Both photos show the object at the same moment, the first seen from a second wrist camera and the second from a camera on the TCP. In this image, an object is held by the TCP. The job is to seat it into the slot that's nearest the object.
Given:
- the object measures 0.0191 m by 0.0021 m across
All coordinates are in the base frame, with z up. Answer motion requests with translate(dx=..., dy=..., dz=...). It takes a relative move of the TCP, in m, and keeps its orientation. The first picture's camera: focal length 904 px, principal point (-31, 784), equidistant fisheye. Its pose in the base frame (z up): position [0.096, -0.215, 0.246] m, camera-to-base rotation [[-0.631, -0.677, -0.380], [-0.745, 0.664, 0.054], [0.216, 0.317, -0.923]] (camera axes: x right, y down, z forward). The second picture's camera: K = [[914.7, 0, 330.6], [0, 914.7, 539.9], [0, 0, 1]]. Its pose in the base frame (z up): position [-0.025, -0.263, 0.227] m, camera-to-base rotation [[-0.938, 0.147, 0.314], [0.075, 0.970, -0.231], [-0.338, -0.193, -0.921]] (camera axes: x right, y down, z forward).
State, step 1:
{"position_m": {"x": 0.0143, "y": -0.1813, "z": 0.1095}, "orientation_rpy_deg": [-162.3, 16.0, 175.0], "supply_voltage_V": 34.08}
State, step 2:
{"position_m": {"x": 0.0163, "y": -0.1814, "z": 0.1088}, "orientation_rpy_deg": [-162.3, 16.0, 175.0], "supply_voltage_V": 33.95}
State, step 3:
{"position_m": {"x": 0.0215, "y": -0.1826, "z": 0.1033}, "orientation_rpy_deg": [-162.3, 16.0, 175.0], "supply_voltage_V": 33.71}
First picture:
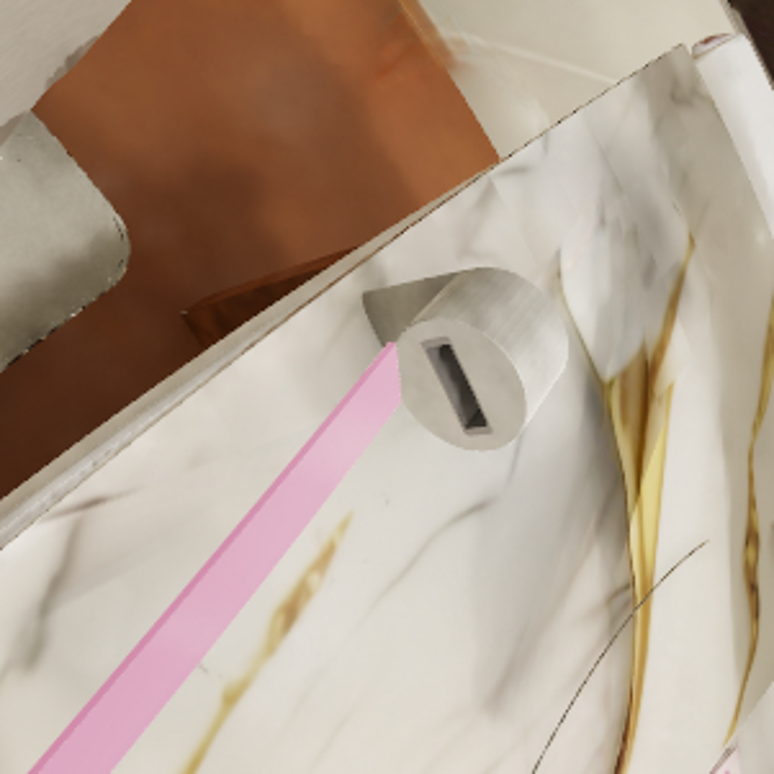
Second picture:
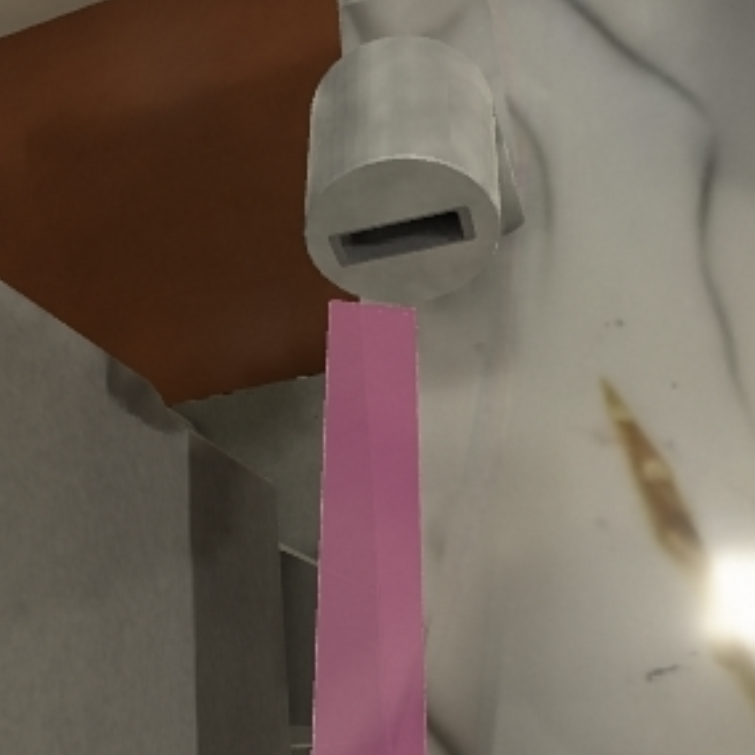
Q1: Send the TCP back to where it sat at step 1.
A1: translate(dx=-0.0072, dy=0.0013, dz=0.0062)
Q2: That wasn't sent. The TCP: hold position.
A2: translate(dx=0.0000, dy=0.0000, dz=0.0000)
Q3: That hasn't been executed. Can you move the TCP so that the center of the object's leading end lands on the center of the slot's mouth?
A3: translate(dx=-0.0104, dy=-0.0080, dz=0.0108)
